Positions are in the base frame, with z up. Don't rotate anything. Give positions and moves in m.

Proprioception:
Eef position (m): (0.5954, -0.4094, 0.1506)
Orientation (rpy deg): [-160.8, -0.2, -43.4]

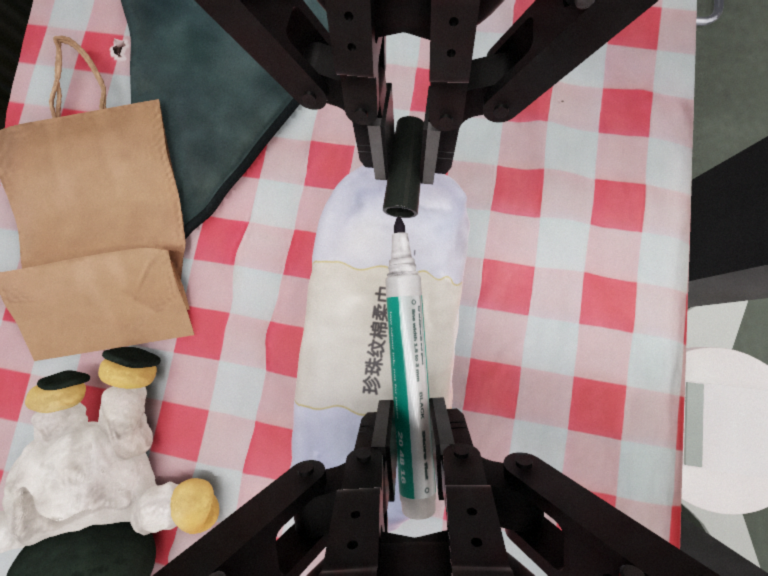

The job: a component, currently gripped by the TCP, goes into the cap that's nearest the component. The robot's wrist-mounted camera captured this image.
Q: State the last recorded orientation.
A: [-160.8, -0.2, -43.4]

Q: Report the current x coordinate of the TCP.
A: 0.5954 m
